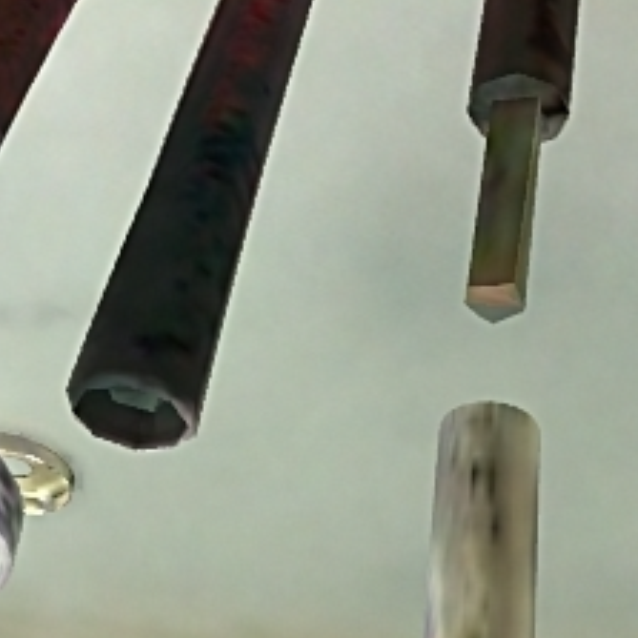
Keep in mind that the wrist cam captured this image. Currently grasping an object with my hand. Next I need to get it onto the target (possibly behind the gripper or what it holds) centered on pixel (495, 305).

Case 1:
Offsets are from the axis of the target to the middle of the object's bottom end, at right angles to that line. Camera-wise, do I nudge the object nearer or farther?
farther
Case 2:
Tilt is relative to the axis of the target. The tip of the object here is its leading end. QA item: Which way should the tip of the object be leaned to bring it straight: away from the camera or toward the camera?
The tip should be leaned 4° toward the camera.
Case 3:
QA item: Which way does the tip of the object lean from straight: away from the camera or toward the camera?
The tip leans 4° away from the camera.
